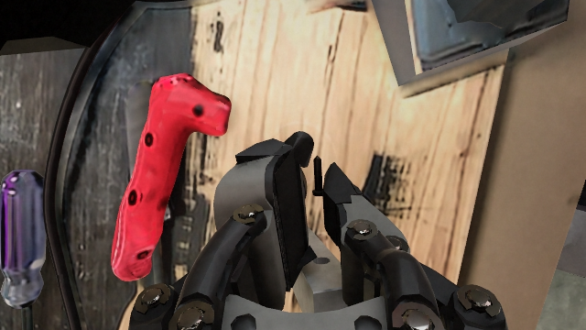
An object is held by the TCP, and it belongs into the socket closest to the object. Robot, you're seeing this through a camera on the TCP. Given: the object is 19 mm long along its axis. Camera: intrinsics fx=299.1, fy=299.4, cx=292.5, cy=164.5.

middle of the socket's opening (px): (321, 260)
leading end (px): (319, 194)
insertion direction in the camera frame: [0.06, 0.99, 0.09]
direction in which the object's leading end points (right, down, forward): [0.07, 0.97, 0.24]
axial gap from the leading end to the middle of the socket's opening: 3.20 cm
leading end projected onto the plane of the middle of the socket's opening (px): (322, 260)
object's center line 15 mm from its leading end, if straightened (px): (317, 162)
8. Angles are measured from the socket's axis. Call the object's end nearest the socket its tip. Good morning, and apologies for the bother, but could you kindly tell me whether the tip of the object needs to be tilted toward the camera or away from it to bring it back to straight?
Toward
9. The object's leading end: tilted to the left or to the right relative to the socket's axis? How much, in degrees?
0°
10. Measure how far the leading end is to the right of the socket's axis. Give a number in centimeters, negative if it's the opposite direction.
0.06
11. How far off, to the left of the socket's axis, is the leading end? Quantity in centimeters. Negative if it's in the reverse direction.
-0.06
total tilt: 9°
